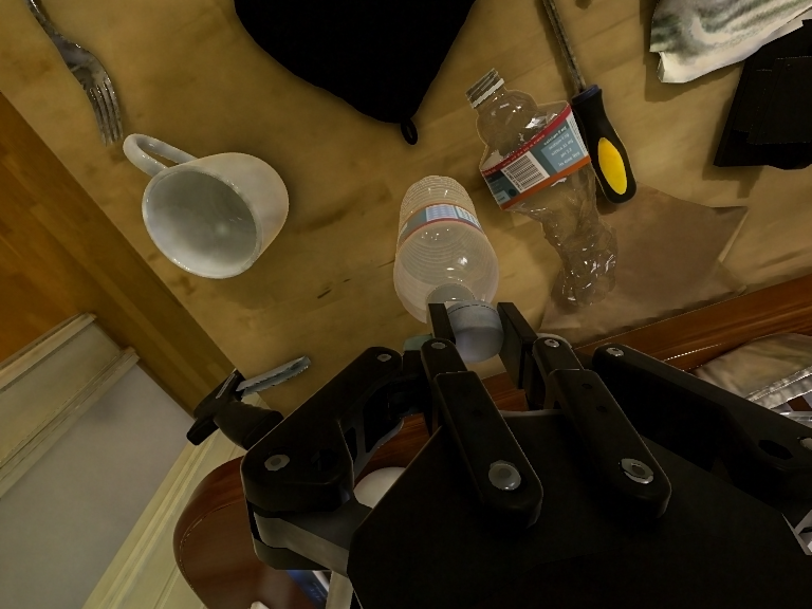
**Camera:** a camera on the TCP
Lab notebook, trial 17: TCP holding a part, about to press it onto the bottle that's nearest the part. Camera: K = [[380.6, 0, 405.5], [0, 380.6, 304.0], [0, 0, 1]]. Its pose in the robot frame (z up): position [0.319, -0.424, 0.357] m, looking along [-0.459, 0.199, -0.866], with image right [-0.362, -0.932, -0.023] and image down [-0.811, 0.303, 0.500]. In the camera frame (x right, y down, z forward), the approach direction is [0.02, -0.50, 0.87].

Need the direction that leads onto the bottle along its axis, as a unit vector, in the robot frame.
[0.00, 0.00, -1.00]
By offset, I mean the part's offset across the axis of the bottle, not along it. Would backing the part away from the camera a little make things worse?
No
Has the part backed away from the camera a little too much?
No
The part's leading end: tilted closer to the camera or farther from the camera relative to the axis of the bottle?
Closer
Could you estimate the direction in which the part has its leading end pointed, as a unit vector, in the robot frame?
[0.26, -0.02, -0.97]
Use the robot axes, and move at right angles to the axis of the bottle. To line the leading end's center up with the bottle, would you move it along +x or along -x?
-x
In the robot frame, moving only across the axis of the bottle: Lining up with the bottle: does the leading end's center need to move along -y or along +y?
+y
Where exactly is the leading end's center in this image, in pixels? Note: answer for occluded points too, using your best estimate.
[468, 320]
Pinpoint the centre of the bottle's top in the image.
[453, 321]
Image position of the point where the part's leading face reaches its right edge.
[498, 314]
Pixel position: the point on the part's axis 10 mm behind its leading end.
[472, 337]
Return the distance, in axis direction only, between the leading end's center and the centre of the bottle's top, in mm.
13.1
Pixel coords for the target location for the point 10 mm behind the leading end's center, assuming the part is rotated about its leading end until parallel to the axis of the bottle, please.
[471, 332]
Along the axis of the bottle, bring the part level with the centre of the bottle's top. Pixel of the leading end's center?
[465, 305]
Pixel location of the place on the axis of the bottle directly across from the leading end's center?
[455, 336]
